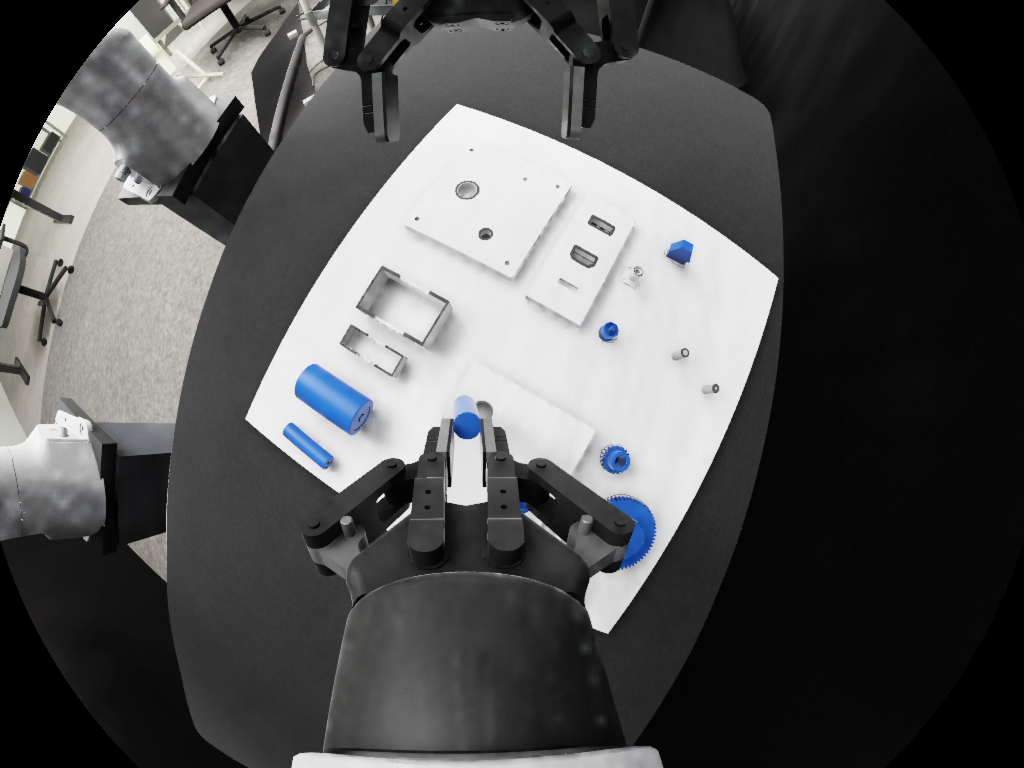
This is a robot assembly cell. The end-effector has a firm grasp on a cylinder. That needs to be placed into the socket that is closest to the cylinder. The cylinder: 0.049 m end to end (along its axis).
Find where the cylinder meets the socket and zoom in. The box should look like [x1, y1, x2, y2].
[410, 360, 510, 460]
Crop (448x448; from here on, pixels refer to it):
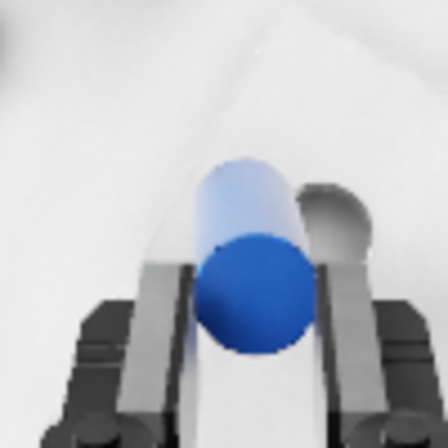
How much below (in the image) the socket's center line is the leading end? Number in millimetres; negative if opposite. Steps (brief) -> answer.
Leading end at (244, 208), socket at (321, 233)
Gap along the axis ≈ 20.6 mm
Pushed straight in, it lands at (258, 211)
Its miss has a component of 21.2 px toward the top of the picture
Scale that way ≈ 6.05 px/mm
Offset = 21.2 / 6.05 = 3.5 mm
Answer: -3.5
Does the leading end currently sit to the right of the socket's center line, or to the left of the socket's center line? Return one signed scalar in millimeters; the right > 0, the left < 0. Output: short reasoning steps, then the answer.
Leading end at (244, 208), socket at (321, 233)
Gap along the axis ≈ 20.6 mm
Pushed straight in, it lands at (258, 211)
Its miss has a component of 63.2 px to the left
Scale that way ≈ 6.02 px/mm
Offset = 63.2 / 6.02 = 10.5 mm
Answer: -10.5
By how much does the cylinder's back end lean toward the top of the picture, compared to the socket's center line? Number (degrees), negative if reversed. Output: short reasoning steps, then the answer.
Leading end at (244, 208)
30 mm back along its center line: (251, 257)
If it were straight, that would be at (219, 203)
The difference has a component of 53.8 px toward the bottom of the picture
At about 7.39 px/mm, that's 53.8 / 7.39 = 7.3 mm
Its back end leans asin(7.3 / 30) = 14° that way, so its leading end points toward the top of the picture
Answer: -14
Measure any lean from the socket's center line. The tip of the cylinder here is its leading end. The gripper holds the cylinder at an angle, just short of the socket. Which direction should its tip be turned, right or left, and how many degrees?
Right, 8 degrees
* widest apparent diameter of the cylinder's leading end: 104 px
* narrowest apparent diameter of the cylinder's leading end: 101 px
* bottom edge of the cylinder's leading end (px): (244, 259)
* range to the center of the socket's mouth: 27.3 cm
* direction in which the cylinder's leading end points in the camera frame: [-0.15, -0.16, 0.97]
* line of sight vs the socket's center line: 4 deg
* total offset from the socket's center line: 11.1 mm
